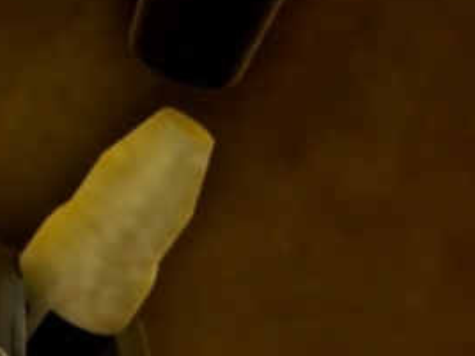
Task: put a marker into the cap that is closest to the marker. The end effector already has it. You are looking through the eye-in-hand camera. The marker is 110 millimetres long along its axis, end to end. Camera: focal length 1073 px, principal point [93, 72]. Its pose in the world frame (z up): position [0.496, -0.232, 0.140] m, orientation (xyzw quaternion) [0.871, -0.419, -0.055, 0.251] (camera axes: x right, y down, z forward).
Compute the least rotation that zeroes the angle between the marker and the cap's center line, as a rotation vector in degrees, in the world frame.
[3, -6, 16]
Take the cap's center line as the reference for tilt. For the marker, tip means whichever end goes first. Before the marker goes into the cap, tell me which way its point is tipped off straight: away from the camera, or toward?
Away
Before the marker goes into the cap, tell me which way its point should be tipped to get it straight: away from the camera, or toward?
Toward
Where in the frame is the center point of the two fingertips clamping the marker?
[26, 333]
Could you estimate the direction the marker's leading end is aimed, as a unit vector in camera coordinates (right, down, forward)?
[0.53, -0.81, -0.25]
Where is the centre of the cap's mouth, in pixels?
[184, 56]
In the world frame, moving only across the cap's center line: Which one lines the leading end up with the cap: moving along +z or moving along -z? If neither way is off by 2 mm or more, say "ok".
-z
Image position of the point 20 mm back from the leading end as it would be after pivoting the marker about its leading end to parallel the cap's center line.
[139, 244]
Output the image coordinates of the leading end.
[188, 125]
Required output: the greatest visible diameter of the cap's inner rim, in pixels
113
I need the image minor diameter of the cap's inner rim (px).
45
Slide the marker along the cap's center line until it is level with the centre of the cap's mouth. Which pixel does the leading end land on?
[209, 75]
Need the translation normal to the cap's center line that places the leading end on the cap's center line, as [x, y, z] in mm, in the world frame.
[-1.0, 2.4, -3.9]
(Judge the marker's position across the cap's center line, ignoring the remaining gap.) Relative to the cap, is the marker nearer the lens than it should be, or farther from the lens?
Nearer
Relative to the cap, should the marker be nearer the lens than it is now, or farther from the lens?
Farther
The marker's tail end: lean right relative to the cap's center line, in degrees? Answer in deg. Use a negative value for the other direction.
-12
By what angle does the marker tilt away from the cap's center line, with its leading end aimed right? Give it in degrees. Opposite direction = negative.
12
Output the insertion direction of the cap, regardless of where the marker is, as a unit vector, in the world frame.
[0.92, 0.39, 0.01]
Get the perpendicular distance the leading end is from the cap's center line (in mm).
4.7
